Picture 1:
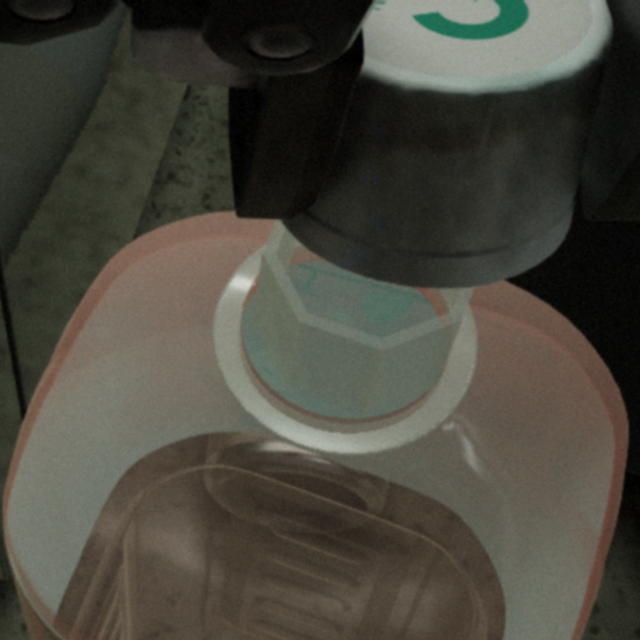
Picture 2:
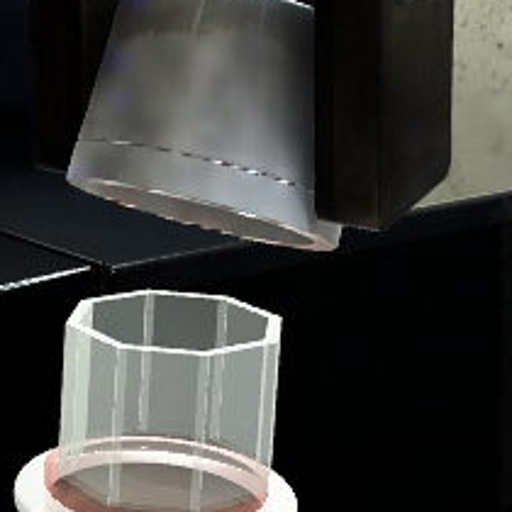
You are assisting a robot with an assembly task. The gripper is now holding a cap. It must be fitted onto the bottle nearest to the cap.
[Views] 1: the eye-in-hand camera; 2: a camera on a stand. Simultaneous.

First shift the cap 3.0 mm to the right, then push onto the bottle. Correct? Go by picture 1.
No. That move goes the wrong way. Swing the cap's back end 5° to the right and 20° toward the viewer, pivoting on its lower end. Shift the cap 3.0 mm to the left. Then guide it straight on.
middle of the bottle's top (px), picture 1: x=375, y=251
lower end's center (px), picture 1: x=419, y=199
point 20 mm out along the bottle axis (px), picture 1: x=401, y=151
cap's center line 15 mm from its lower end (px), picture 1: x=439, y=76
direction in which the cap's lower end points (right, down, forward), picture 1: [0.03, 0.72, 0.70]
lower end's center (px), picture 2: x=200, y=216
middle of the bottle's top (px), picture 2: x=176, y=320
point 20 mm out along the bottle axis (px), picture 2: x=187, y=146
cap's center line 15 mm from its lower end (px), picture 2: x=233, y=86
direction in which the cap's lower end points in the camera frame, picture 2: [-0.24, 0.95, -0.19]
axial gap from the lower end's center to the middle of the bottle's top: 12.7 mm
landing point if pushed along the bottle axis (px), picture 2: x=193, y=327
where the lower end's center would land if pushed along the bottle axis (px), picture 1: x=401, y=259
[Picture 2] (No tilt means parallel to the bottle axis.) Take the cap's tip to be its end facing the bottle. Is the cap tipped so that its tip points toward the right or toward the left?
Its tip points toward the left.
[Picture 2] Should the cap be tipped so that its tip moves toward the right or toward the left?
Its tip should move toward the right.
